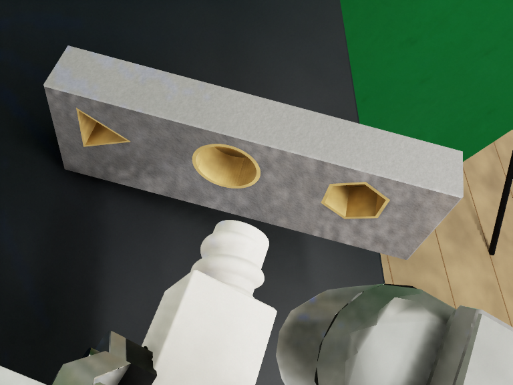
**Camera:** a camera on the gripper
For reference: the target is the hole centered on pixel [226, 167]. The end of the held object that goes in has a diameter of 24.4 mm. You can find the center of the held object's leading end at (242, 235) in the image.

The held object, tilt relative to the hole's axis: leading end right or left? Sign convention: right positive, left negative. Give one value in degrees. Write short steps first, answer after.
Leading end at (242, 235)
50 mm back along its center line: (191, 373)
If it were straight, that would be at (205, 375)
The difference has a component of 13.7 px left
At about 3.3 px/mm, that's 13.7 / 3.3 = 4.2 mm
Its back end leans asin(4.2 / 50) = 5° that way, so its leading end points right
Final answer: 5
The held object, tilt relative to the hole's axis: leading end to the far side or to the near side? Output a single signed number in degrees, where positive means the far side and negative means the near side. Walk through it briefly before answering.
Leading end at (242, 235)
50 mm back along its center line: (191, 373)
If it were straight, that would be at (205, 375)
The difference has a component of 2.3 px to the far side
At about 0.88 px/mm, that's 2.3 / 0.88 = 2.6 mm
Its back end leans asin(2.6 / 50) = 3° that way, so its leading end points to the near side
Final answer: -3
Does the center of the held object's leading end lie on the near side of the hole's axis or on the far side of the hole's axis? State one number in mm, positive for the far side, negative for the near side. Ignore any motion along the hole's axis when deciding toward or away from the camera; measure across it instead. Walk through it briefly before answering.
Leading end at (242, 235), hole at (226, 167)
Gap along the axis ≈ 38.9 mm
Pushed straight in, it lands at (264, 151)
Its miss has a component of 25.6 px to the near side
Scale that way ≈ 1.49 px/mm
Offset = 25.6 / 1.49 = 17.2 mm
Final answer: -17.2
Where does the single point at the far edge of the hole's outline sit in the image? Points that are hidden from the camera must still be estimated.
(222, 184)
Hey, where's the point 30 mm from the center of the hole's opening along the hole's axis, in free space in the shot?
(207, 227)
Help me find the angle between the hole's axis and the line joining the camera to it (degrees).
54°
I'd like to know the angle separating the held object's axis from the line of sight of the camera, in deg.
63°
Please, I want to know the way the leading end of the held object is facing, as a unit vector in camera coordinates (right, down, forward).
[0.30, -0.80, 0.52]
